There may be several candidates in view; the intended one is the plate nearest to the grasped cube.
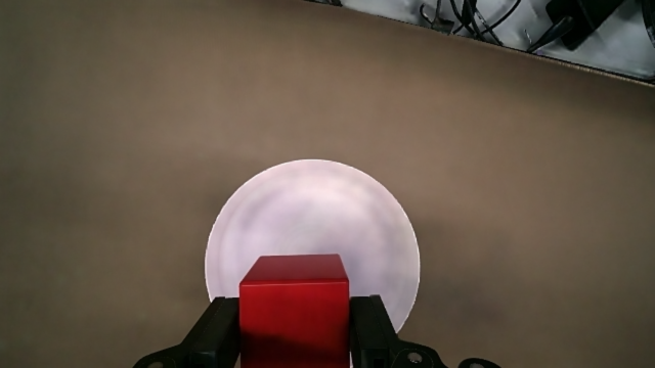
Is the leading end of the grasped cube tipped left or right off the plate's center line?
left

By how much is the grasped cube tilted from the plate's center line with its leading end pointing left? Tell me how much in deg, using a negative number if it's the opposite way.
3

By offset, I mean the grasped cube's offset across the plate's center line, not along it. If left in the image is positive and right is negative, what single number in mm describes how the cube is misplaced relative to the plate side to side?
+2.5 mm

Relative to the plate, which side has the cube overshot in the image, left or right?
Left

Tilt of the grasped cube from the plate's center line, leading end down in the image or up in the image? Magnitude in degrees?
0 degrees
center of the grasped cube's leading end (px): (300, 295)
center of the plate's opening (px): (311, 265)
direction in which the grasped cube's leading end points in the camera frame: [-0.05, 0.00, 1.00]
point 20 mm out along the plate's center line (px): (310, 272)
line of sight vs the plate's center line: 15 degrees
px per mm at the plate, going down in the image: 1.2

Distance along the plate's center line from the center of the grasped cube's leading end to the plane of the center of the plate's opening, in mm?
Hard to tell when looking along the axis: roughly 55 to 84 mm. A look from the side would help.
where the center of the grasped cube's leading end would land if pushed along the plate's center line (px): (308, 262)
